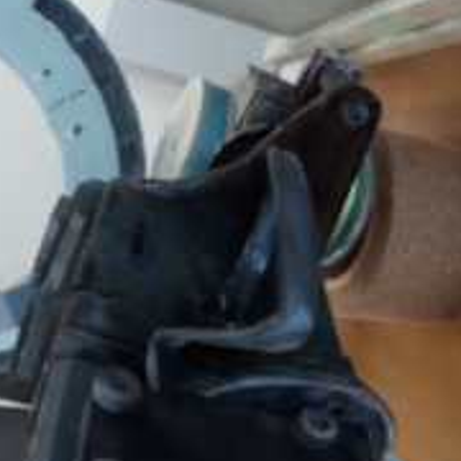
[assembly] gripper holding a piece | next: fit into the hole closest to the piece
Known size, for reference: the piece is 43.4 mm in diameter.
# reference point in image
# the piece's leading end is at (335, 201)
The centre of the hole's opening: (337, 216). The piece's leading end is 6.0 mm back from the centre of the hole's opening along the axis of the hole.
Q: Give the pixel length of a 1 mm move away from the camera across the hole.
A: 1.3
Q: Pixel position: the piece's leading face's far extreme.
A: (306, 196)
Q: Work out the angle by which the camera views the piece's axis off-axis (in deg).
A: 60°
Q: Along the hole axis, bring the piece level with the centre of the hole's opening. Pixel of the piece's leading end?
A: (351, 204)
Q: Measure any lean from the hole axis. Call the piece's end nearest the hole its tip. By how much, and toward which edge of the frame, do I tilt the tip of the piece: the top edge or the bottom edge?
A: 5° toward the top edge
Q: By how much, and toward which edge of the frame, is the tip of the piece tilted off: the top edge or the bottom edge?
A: 5° toward the bottom edge
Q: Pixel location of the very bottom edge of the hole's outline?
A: (324, 278)
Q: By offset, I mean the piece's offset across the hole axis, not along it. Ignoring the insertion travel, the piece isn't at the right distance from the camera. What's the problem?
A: It's too close to the camera.
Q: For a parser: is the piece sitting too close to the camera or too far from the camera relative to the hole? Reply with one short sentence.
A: It is too close to the camera.
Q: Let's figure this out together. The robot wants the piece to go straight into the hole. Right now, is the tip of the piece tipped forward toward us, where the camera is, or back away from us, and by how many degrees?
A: Back away from us, 3 degrees.
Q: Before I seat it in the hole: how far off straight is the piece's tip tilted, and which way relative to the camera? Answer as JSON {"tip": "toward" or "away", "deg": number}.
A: {"tip": "away", "deg": 3}
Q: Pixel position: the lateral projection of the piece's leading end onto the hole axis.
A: (322, 213)
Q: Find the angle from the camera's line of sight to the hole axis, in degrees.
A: 63°
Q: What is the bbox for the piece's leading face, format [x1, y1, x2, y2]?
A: [301, 140, 376, 265]
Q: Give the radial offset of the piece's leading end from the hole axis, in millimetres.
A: 9.7 mm
